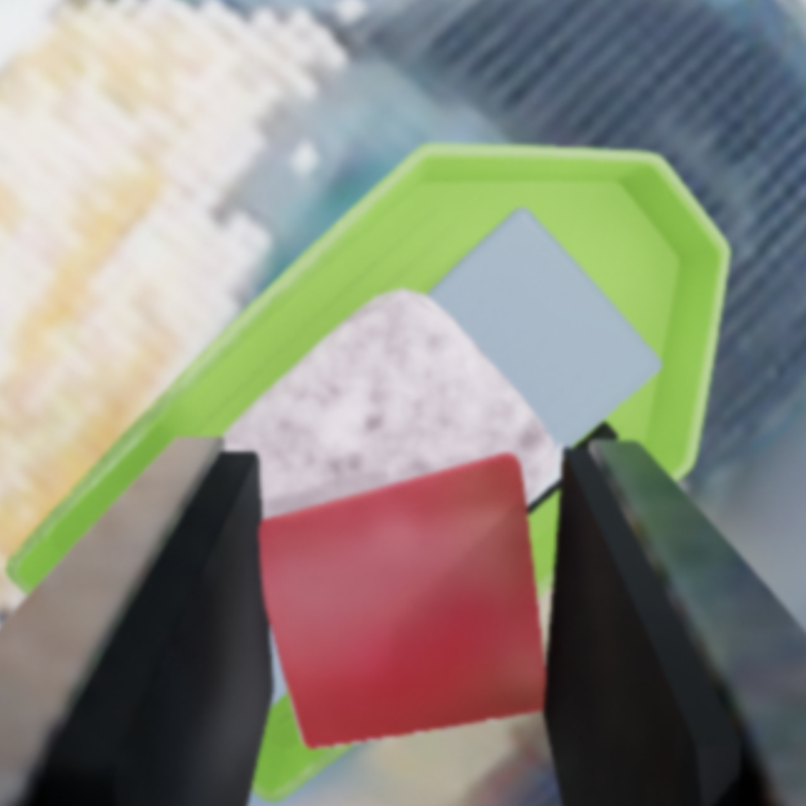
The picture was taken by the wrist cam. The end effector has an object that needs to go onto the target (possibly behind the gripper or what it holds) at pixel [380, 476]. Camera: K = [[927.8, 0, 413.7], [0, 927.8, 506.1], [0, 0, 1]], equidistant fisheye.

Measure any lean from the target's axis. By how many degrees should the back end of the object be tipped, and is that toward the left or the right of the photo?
5°, toward the right.
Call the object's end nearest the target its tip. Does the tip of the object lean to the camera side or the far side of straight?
It leans to the camera side, by 3°.
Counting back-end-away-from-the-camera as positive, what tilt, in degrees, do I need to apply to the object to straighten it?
-3 degrees
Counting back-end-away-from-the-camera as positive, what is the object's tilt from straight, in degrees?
3 degrees
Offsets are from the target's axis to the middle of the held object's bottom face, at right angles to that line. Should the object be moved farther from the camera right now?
No
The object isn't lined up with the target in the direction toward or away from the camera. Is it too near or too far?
Too far
